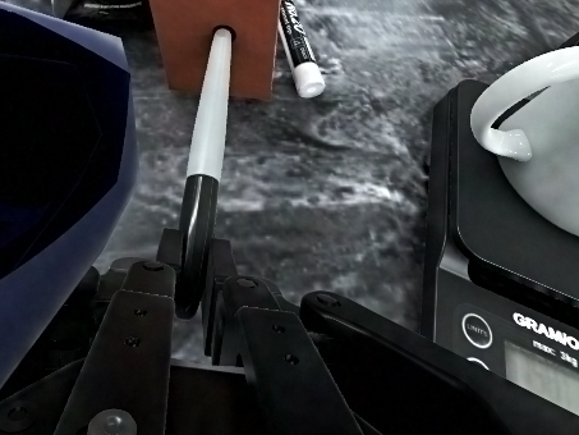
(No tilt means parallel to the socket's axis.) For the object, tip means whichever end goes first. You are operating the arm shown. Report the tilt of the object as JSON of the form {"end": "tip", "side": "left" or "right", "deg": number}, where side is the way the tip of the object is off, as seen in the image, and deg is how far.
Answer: {"end": "tip", "side": "left", "deg": 4}

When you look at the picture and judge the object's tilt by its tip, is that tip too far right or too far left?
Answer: The tip is too far left.

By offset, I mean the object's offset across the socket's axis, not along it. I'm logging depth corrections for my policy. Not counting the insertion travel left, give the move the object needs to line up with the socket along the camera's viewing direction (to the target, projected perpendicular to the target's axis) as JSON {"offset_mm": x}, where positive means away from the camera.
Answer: {"offset_mm": 1.7}
